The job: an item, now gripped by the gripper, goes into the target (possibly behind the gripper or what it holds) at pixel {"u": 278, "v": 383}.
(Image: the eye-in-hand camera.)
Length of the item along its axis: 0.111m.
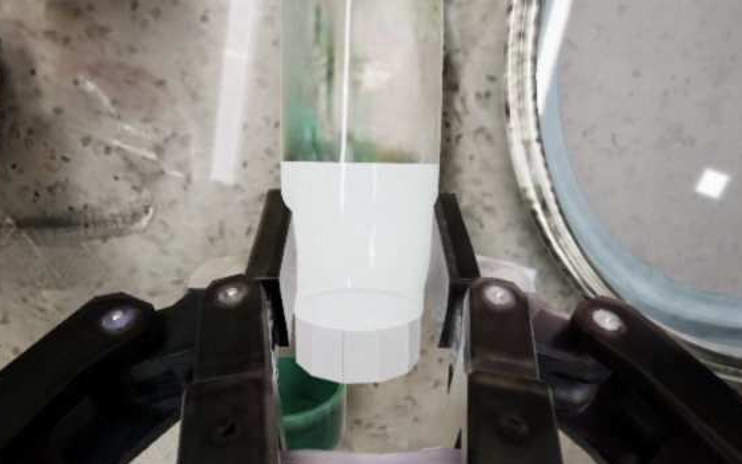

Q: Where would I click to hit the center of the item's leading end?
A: (357, 353)

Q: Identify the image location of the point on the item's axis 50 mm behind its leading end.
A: (358, 182)

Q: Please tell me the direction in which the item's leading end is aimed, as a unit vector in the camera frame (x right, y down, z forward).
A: [-0.01, 0.97, 0.24]

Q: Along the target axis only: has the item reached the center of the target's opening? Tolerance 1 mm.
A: No

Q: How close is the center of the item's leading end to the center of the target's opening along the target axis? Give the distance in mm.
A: 12.4 mm

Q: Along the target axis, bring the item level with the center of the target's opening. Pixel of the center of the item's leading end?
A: (357, 392)

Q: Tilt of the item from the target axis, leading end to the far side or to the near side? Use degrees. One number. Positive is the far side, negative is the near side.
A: 1

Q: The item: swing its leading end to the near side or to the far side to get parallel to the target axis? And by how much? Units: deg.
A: Near side, 1°

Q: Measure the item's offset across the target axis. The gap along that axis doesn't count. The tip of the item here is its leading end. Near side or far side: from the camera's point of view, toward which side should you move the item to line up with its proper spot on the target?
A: Far side

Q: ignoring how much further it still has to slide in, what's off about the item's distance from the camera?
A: it's too close

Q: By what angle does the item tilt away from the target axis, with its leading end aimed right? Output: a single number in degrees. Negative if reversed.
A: 1

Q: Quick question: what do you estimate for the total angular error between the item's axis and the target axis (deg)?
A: 1°
